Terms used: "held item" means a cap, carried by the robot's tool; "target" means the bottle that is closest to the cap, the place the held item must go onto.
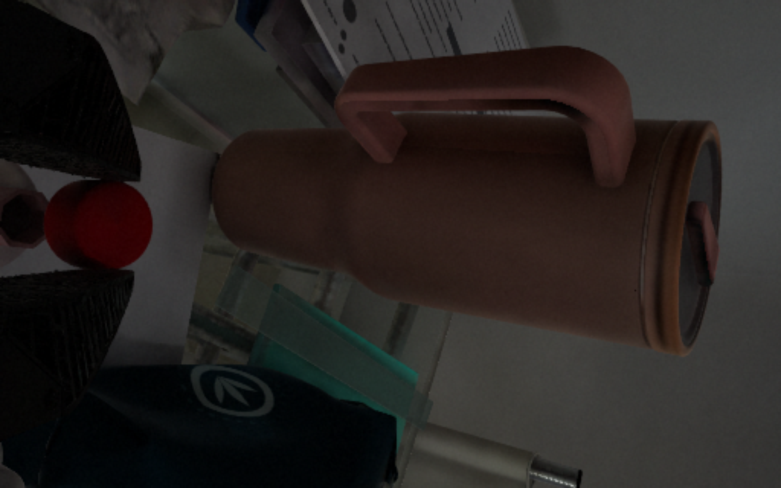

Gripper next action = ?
Tilt the cap's back end 4° toward the bottom of the picture, pivoting on its leading end. Shift the cap 1.1 mm toward the bottom of the picture and 2.6 mm further from the camera. Then slide it straight on.
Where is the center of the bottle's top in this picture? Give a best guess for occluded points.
(26, 218)
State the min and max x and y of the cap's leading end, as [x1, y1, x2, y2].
[41, 180, 122, 267]
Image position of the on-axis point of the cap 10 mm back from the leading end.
(105, 224)
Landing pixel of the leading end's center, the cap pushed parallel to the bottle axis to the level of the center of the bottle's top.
(18, 214)
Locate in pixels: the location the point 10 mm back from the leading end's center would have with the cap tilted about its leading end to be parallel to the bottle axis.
(105, 227)
